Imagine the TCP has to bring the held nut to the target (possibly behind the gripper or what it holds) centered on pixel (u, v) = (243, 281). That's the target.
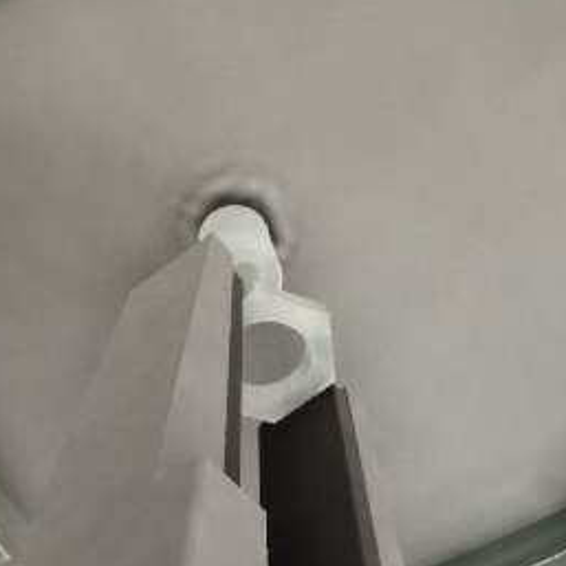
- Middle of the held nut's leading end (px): (262, 348)
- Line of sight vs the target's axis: 24 degrees
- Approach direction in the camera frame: [-0.11, -0.32, 0.94]
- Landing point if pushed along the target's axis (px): (254, 315)

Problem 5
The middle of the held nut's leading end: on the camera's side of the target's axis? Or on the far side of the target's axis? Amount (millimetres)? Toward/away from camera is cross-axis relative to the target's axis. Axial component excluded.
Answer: Far side, 5 mm
